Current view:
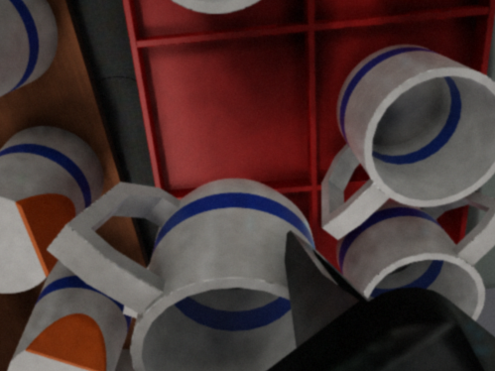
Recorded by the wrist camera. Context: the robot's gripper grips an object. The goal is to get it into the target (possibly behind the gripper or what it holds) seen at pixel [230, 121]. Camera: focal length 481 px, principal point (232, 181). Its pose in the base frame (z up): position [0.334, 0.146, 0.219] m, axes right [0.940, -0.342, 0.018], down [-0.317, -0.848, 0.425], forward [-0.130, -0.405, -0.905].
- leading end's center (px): (234, 234)
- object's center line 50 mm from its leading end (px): (234, 336)
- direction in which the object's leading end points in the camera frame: [0.00, -0.48, 0.88]
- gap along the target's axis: 62 mm
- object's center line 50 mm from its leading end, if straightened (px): (238, 327)
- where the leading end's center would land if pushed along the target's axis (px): (231, 167)

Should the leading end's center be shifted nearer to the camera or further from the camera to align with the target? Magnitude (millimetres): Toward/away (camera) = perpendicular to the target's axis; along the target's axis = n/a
nearer, 24 mm

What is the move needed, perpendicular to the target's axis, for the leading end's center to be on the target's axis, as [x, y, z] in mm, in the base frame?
[7.6, 22.6, 0.0]

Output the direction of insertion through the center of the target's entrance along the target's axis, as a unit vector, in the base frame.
[0.00, 0.00, -1.00]

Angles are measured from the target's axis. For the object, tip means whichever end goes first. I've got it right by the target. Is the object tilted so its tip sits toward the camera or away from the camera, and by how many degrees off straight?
Tip toward the camera, 4°

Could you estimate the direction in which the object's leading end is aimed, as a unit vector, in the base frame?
[0.04, 0.05, -1.00]
